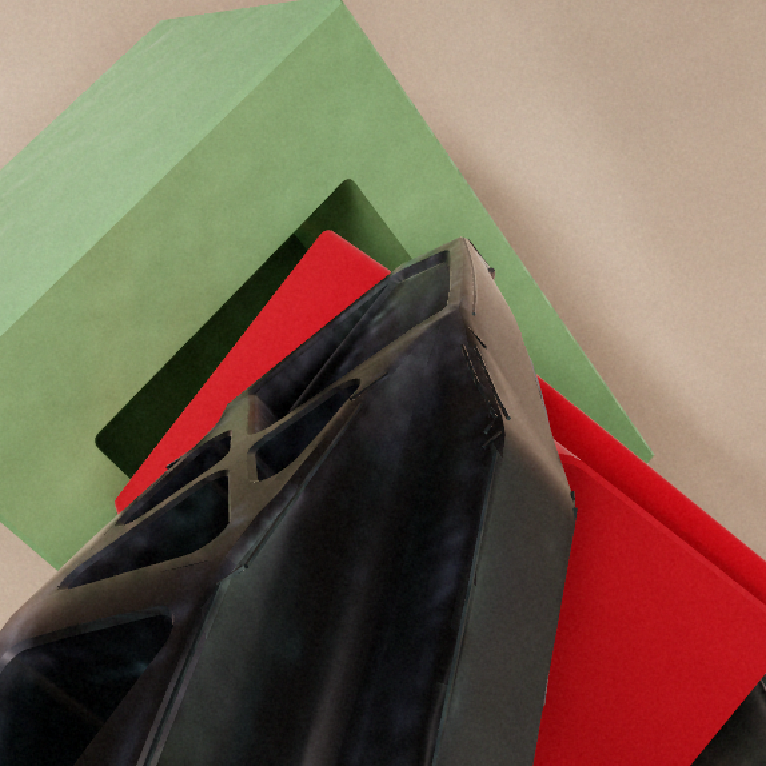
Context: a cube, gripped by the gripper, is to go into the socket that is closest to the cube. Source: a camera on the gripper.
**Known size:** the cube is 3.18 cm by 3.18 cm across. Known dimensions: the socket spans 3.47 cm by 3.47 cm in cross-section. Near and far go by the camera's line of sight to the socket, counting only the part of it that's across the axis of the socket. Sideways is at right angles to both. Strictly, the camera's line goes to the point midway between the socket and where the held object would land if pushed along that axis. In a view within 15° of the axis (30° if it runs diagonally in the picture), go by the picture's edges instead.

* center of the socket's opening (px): [332, 425]
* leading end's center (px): [346, 455]
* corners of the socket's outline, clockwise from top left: [349, 174], [527, 412], [316, 656], [90, 441]
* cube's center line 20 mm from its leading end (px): [423, 548]
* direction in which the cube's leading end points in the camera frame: [-0.33, -0.32, 0.89]
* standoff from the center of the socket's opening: 5 mm
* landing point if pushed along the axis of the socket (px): [322, 443]
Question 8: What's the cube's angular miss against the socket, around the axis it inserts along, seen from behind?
12 degrees counterclockwise
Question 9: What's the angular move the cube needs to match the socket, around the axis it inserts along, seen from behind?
12 degrees clockwise
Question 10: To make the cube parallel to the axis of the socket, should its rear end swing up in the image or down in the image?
up
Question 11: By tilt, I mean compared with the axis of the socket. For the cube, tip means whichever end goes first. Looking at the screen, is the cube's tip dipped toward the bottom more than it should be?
No
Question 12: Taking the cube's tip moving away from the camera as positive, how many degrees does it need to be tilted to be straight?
-7°
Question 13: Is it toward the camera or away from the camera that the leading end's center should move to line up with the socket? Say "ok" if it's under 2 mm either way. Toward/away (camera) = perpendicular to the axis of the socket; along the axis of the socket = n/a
ok
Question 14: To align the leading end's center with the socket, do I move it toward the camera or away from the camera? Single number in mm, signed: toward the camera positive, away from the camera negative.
0
